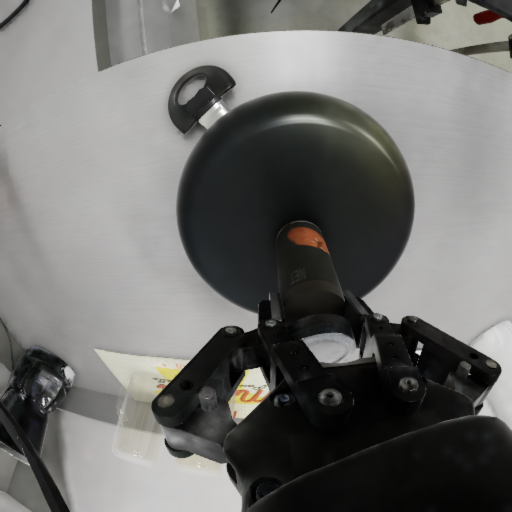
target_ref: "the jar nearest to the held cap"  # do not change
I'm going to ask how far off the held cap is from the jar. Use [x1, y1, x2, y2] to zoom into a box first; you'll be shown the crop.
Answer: [240, 240, 370, 370]
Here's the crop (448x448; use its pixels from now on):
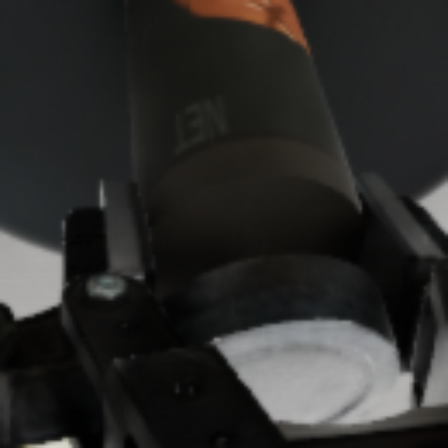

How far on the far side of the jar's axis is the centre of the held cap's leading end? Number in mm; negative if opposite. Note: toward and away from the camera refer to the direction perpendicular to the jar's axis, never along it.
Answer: 3.4

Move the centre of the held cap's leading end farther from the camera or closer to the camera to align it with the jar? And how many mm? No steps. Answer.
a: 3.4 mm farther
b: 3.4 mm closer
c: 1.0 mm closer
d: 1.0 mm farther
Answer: b

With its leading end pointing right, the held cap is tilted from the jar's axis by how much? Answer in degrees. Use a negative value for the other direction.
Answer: -1

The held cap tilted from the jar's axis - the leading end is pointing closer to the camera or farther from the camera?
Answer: Closer

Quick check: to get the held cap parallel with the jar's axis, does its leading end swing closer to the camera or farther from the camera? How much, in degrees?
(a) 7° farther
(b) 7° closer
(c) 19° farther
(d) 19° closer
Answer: a

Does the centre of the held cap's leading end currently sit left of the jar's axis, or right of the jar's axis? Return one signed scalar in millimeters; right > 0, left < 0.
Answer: -0.8

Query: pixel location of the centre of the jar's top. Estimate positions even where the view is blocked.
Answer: (255, 264)

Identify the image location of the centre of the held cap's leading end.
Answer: (262, 329)

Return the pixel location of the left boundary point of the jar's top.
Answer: (139, 286)

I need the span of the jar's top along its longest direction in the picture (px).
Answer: 235 px

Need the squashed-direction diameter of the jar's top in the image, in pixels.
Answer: 160 px

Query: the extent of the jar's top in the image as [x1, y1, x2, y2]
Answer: [138, 177, 370, 339]

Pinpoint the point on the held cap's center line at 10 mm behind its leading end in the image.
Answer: (272, 381)

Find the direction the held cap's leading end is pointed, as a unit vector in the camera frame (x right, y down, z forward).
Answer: [-0.02, -0.64, 0.77]

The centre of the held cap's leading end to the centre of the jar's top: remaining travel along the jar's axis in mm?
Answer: 11.6 mm

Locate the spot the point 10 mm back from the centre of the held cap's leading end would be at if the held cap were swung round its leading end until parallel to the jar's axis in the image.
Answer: (270, 377)

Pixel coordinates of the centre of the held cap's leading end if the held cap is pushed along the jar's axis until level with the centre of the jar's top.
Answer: (253, 278)
